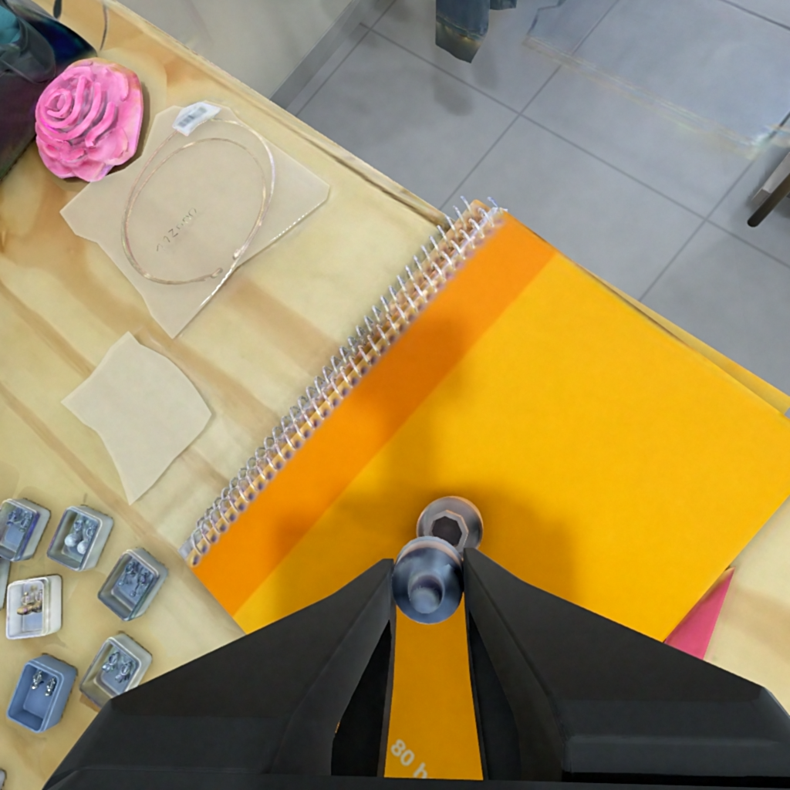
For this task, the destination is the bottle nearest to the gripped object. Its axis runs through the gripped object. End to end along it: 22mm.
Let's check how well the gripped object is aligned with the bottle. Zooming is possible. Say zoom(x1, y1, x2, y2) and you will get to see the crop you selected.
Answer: zoom(350, 460, 510, 620)
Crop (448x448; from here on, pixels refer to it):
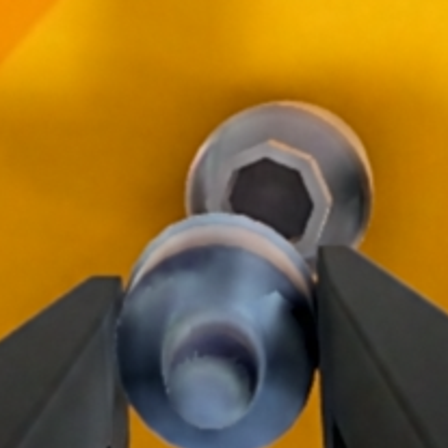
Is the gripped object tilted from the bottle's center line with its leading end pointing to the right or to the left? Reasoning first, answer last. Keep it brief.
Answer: Leading end at (223, 316)
20 mm back along its center line: (213, 378)
If it were straight, that would be at (190, 359)
The difference has a component of 23.2 px to the right
At about 14.22 px/mm, that's 23.2 / 14.22 = 1.6 mm
Its tail end leans asin(1.6 / 20) = 5° that way, so its leading end points to the left
Answer: left
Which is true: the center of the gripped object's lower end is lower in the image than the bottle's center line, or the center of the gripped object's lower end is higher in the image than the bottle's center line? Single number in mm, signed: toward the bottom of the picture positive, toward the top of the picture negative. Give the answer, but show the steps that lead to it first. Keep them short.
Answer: Leading end at (223, 316), bottle at (266, 204)
Gap along the axis ≈ 29.2 mm
Pushed straight on, it lands at (256, 273)
Its miss has a component of 68.8 px toward the bottom of the picture
Scale that way ≈ 9.91 px/mm
Offset = 68.8 / 9.91 = 6.9 mm
Answer: 6.9
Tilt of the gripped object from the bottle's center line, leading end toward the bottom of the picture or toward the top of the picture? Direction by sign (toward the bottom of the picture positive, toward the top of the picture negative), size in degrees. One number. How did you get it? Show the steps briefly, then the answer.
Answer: Leading end at (223, 316)
20 mm back along its center line: (213, 378)
If it were straight, that would be at (190, 359)
The difference has a component of 18.9 px toward the bottom of the picture
At about 15.07 px/mm, that's 18.9 / 15.07 = 1.3 mm
Its tail end leans asin(1.3 / 20) = 4° that way, so its leading end points toward the top of the picture
Answer: -4
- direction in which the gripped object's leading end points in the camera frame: [0.10, 0.13, 0.99]
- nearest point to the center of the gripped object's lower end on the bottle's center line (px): (237, 230)
